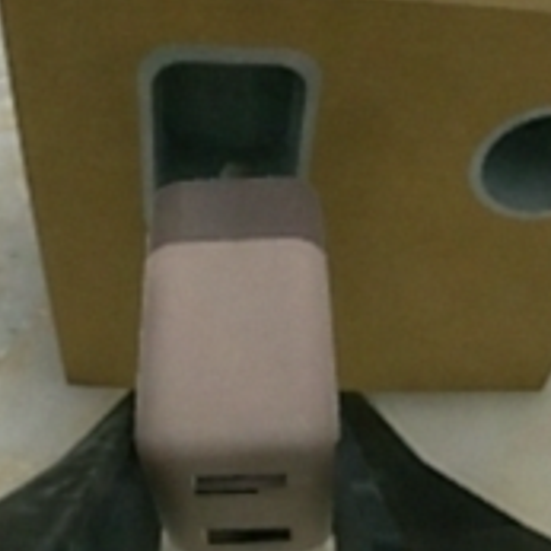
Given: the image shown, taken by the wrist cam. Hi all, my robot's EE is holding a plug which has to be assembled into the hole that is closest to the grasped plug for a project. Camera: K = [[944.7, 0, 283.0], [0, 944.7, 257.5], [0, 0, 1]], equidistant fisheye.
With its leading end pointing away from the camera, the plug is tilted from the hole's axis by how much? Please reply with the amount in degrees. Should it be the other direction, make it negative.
0
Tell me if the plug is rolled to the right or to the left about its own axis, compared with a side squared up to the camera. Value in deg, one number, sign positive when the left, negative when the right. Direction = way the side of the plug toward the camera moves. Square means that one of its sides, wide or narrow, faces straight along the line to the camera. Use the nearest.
+3
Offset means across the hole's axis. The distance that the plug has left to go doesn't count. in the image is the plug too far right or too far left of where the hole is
too far right
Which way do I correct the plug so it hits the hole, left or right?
left
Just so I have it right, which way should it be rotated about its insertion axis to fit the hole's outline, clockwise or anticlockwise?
Clockwise
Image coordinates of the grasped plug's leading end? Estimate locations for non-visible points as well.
(240, 188)
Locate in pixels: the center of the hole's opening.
(226, 152)
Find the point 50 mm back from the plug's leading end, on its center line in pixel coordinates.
(242, 437)
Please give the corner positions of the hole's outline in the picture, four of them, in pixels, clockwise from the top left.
(150, 60), (310, 65), (290, 229), (155, 225)
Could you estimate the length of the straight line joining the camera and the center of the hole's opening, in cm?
17.4 cm
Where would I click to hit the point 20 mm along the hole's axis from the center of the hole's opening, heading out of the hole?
(224, 234)
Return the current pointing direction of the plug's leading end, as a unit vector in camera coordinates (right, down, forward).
[-0.04, -0.78, 0.63]
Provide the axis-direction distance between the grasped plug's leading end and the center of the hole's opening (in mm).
8 mm
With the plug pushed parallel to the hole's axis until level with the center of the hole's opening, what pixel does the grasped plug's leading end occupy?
(240, 156)
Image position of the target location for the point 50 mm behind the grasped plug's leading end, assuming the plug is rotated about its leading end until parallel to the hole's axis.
(240, 436)
